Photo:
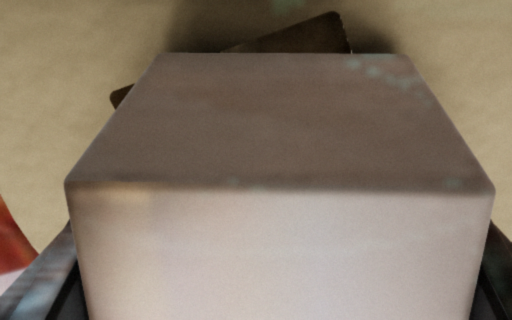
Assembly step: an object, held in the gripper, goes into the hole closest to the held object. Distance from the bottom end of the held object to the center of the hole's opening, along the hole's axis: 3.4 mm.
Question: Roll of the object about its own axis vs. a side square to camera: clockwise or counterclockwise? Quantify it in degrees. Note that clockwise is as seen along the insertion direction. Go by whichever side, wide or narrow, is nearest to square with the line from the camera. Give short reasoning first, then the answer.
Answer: Across its leading end, its midline runs from [166, 162] to [397, 166]
Square to the camera, that would run from [165, 160] to [396, 168]
So it's rolled about 1° counterclockwise
Answer: Counterclockwise, 1°
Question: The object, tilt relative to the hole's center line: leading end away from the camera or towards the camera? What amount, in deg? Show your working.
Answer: Leading end at [280, 164]
50 mm back along its center line: [275, 305]
If it were straight, that would be at [276, 309]
The difference has a component of 3.5 px towards the camera
At about 4.61 px/mm, that's 3.5 / 4.61 = 0.8 mm
Its rear end leans asin(0.8 / 50) = 1° that way, so its leading end points away from the camera
Answer: Away, 1°
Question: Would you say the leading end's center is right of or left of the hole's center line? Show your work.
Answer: Leading end at [280, 164], hole at [261, 158]
Gap along the axis ≈ 3.4 mm
Pushed straight in, it lands at [280, 158]
Its miss has a component of 18.8 px right
Scale that way ≈ 4.01 px/mm
Offset = 18.8 / 4.01 = 4.7 mm
Answer: Right
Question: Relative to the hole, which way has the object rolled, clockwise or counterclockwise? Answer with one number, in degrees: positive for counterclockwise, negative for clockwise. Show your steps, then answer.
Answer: Across its leading end, its midline runs from [166, 162] to [397, 166]
Matched to the hole, that would run from [176, 197] to [393, 128]
So it's rolled about 21° clockwise
Answer: -21
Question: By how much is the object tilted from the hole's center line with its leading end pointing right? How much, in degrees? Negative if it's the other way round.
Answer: 0
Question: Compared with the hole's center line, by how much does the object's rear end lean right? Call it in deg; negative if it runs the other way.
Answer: 0
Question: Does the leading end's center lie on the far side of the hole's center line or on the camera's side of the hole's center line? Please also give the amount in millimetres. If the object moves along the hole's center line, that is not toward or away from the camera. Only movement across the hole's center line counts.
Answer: Camera's side, 0.3 mm
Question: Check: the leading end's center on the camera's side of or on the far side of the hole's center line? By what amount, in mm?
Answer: Camera's side, 0.3 mm
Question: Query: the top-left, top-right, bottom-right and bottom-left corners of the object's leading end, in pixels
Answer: [155, 50], [410, 52], [386, 260], [174, 255]
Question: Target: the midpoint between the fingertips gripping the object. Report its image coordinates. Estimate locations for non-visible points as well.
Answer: [276, 237]
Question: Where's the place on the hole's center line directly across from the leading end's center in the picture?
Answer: [261, 164]
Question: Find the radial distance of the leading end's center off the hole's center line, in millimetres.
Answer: 4.7 mm
